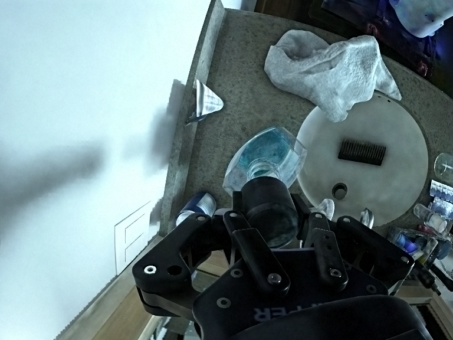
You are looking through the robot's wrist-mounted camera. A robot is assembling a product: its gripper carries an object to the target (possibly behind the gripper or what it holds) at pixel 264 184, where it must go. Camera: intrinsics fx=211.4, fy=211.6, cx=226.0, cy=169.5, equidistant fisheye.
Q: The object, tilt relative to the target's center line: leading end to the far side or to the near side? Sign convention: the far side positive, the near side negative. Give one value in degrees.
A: -10
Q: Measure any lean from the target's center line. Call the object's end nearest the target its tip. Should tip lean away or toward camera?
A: away
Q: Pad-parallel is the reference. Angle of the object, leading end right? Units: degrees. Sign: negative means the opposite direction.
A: 1
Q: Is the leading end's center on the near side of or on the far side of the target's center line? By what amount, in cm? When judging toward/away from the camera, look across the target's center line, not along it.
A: 0.0 cm
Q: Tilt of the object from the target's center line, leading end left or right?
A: left
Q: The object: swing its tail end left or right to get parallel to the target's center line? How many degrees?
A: 8° left
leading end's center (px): (264, 198)
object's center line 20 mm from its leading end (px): (267, 211)
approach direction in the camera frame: [0.17, -0.22, 0.96]
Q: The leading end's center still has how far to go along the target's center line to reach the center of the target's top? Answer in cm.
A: Can't tell exactly from this far: about 3 to 5.3 cm. A closer look would help.
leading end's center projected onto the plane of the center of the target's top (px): (264, 185)
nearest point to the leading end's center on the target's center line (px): (264, 198)
